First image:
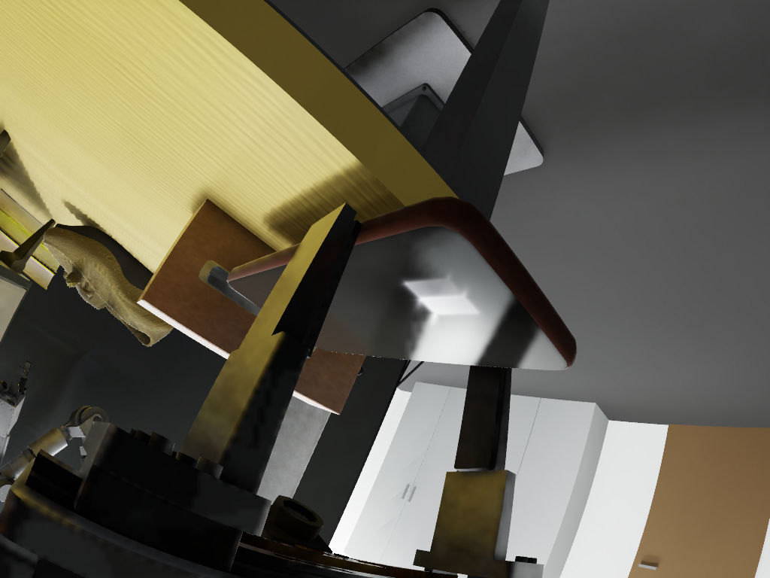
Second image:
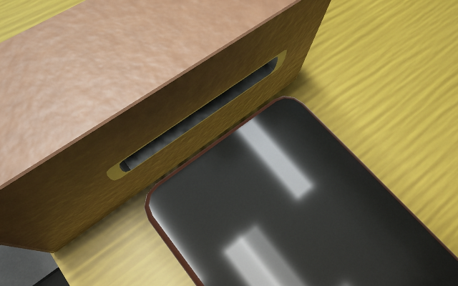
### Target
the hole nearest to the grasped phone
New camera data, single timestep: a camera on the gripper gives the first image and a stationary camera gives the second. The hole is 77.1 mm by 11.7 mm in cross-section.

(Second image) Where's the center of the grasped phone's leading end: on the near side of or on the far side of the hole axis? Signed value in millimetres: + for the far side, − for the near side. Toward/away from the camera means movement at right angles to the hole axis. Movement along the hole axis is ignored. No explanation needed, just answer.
-1.6
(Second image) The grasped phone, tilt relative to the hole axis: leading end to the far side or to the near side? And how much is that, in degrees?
0°
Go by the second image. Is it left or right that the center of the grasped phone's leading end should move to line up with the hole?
right
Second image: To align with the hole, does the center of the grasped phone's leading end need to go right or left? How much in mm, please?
right, 3.9 mm
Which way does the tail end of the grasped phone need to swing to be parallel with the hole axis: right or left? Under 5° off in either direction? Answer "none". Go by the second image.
none
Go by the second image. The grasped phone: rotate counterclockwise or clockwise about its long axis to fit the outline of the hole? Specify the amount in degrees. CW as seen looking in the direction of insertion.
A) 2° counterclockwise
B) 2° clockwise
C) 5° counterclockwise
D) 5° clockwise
A
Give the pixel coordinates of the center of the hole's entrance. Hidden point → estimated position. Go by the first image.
(263, 308)
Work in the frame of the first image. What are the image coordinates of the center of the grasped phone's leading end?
(277, 312)
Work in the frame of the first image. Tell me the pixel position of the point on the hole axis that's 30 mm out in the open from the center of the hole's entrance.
(284, 307)
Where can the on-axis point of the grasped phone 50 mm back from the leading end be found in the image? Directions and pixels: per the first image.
(322, 310)
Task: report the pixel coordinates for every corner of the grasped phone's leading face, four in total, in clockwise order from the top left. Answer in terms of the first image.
(235, 272), (323, 336), (317, 348), (227, 284)
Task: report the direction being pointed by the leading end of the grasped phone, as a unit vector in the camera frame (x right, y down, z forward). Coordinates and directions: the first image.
[-0.64, 0.07, 0.77]
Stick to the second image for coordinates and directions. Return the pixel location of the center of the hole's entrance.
(205, 111)
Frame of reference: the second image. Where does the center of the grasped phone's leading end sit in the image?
(217, 141)
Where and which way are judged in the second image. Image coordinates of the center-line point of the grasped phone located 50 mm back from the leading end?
(309, 247)
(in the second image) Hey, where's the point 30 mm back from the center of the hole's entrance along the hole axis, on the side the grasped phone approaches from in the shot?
(255, 168)
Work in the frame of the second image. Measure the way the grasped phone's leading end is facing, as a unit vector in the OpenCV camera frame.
[-0.64, -0.73, 0.26]
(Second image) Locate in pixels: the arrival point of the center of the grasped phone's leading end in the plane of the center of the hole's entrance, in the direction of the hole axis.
(196, 117)
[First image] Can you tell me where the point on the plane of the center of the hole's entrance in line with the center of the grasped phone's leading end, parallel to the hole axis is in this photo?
(268, 313)
